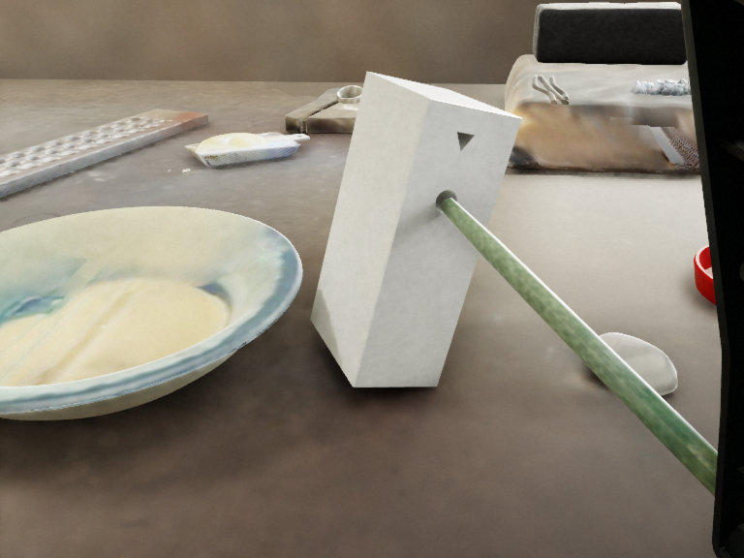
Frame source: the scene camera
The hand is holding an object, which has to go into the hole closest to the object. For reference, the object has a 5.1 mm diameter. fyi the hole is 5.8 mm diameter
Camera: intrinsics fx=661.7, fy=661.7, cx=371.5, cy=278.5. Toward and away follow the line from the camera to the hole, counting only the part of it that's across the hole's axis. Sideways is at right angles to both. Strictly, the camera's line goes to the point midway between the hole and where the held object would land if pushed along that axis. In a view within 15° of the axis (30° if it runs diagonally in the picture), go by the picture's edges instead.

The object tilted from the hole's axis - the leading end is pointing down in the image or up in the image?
Up
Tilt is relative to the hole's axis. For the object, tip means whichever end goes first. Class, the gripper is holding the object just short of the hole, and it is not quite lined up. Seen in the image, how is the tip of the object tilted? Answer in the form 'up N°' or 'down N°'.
up 7°
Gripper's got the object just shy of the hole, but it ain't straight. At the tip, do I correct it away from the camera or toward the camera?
Away
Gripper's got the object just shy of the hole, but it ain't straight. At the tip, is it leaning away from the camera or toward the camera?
Toward
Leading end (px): (445, 203)
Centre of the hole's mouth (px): (446, 201)
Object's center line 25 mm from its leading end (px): (499, 257)
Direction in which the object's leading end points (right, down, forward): [-0.39, -0.55, 0.74]
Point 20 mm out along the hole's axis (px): (488, 230)
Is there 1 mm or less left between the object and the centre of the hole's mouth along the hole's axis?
Yes
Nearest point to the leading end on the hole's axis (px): (446, 202)
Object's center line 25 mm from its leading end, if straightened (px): (500, 241)
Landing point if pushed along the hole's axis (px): (445, 202)
